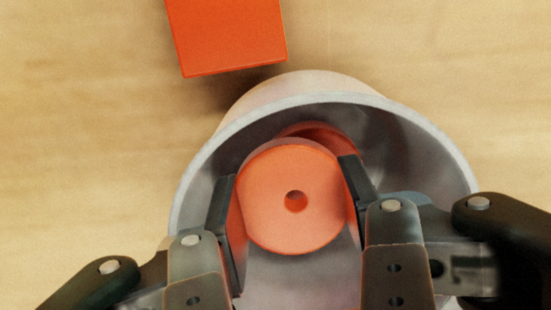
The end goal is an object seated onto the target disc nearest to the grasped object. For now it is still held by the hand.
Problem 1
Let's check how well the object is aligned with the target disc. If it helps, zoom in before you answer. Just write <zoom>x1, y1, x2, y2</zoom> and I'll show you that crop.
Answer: <zoom>180, 60, 430, 310</zoom>
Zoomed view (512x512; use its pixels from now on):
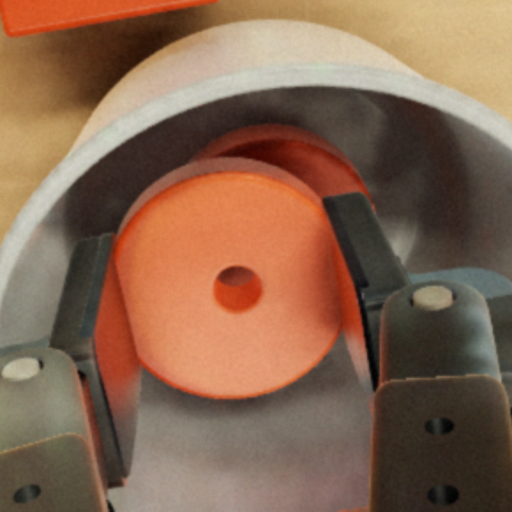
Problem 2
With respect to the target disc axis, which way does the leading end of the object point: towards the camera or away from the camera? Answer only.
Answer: away
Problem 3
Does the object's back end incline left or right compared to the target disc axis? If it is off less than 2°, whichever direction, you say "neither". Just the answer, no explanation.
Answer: neither
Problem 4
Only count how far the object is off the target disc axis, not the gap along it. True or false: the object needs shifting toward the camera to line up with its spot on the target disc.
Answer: False
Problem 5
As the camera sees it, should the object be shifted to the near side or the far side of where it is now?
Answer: the far side
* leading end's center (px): [227, 267]
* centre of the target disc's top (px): [272, 241]
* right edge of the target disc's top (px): [379, 223]
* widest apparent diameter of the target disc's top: 214 px
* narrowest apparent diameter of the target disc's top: 191 px
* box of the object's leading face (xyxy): [112, 156, 342, 371]
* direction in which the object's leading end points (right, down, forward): [0.00, -0.29, 0.96]
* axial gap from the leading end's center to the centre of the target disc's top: 14.2 mm
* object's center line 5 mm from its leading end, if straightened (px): [229, 281]
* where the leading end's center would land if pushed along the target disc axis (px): [223, 231]
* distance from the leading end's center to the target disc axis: 8.8 mm
